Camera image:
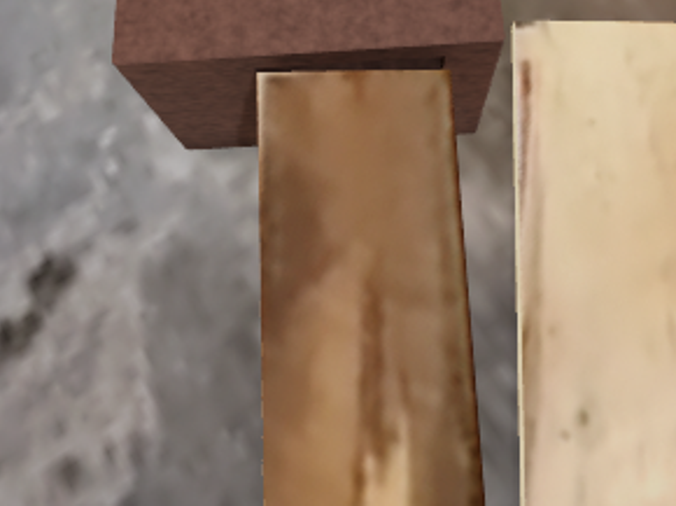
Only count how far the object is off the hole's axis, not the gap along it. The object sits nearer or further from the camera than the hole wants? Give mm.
Nearer, 6 mm.
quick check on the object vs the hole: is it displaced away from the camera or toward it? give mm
toward the camera, 6 mm
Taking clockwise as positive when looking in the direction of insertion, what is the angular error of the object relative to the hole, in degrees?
3°
